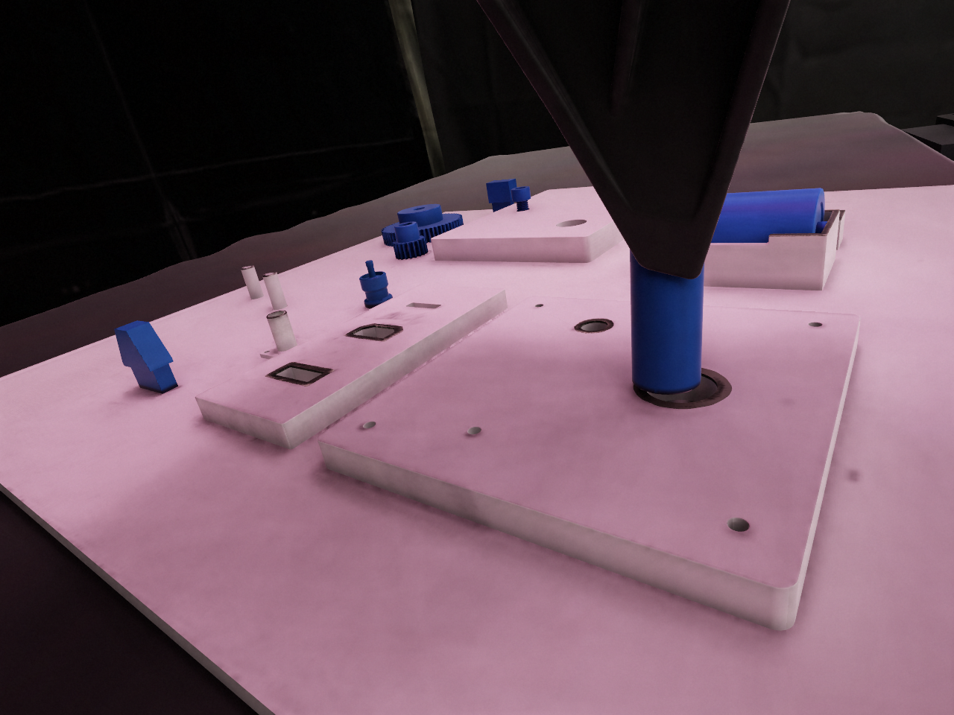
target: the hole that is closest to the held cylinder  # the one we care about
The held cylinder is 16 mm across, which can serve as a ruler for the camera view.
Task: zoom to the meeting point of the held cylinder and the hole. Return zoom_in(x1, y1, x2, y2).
zoom_in(570, 240, 760, 430)
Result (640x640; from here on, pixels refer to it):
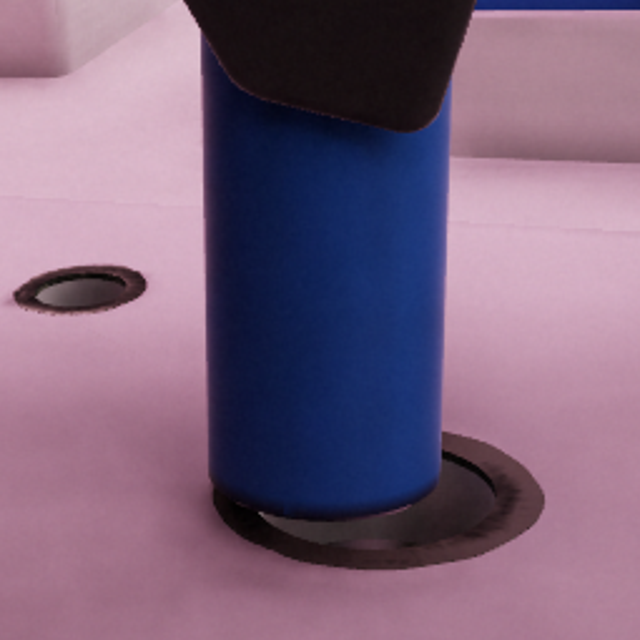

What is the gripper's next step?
Tilt the held cylinder's upper end 4° closer to the camera, pivoting on its leading end. Shift the held cylinder 3 mm right and 2 mm farther from the camera. Then slide it straight in.
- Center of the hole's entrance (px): x=371, y=492
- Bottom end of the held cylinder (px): x=321, y=477
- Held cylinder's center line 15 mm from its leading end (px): x=323, y=282
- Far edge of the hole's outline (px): x=368, y=439
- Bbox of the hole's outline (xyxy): [250, 440, 496, 549]
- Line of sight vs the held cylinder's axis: 66°
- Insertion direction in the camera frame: [0.16, 0.90, 0.40]
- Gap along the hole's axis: 2 mm
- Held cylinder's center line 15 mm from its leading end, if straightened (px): x=316, y=287
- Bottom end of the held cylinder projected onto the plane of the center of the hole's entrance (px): x=322, y=505
